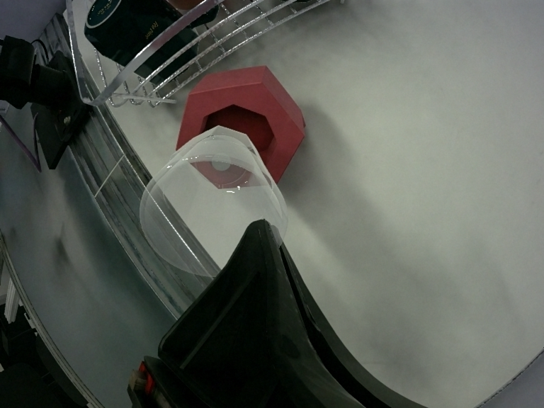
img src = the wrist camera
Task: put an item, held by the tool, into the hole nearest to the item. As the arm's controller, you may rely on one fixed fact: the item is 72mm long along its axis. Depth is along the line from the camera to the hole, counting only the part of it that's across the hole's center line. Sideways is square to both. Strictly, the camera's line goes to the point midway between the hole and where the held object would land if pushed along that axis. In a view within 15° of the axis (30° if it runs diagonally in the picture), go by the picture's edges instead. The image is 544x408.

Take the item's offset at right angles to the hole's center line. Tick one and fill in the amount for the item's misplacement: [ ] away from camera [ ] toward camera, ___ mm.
Away from camera, 10 mm
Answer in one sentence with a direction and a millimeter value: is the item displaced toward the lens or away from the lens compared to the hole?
It is displaced 10 mm away from the lens.
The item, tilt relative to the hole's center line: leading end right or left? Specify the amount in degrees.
4.2° left
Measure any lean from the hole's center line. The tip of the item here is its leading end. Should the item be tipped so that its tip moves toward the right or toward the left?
Its tip should move toward the right.
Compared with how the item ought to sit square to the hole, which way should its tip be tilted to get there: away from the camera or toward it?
Toward it
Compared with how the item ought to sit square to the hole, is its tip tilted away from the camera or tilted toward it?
Away from the camera
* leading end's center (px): [221, 160]
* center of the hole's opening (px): [236, 142]
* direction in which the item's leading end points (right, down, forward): [-0.11, -0.54, 0.83]
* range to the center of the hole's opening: 17.5 cm
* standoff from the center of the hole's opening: 11 mm
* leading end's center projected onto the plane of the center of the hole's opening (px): [224, 151]
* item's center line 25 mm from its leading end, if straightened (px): [213, 184]
